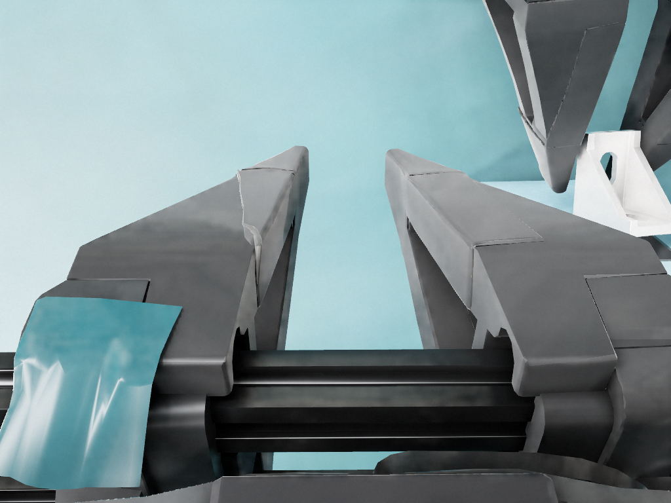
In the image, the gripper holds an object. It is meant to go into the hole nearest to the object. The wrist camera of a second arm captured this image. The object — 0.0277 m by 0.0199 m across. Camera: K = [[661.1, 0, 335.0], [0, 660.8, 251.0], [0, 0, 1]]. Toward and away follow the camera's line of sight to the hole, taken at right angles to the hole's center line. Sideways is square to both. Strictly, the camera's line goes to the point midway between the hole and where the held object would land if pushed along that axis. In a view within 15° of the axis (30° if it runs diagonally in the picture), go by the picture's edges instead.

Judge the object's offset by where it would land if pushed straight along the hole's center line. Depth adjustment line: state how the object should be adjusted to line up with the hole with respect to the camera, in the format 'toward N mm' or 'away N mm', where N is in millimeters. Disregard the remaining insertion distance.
away 2 mm

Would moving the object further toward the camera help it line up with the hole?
No

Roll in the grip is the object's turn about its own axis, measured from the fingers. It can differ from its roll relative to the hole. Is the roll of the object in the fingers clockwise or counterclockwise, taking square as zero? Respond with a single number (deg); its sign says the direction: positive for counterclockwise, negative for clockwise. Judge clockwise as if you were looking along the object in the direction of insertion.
11

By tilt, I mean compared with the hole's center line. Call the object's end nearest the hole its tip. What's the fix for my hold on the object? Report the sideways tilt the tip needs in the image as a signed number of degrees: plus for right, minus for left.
-4°

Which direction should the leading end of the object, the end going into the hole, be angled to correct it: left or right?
left
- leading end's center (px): [627, 225]
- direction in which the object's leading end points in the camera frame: [0.03, 0.97, 0.25]

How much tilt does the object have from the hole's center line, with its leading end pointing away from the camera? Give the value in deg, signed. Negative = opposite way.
-7

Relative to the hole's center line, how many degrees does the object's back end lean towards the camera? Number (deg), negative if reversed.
-7
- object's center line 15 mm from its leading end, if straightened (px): [634, 178]
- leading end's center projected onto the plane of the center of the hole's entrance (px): [624, 243]
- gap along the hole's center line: 6 mm
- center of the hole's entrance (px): [620, 240]
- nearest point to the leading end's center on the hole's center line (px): [623, 222]

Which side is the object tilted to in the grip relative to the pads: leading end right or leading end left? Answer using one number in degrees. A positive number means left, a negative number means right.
0
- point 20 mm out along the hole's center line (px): [630, 178]
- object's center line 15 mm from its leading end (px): [630, 176]

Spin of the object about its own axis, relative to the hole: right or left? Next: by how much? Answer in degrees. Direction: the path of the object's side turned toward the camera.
13 degrees right

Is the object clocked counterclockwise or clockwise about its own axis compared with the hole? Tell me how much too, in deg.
13 degrees counterclockwise
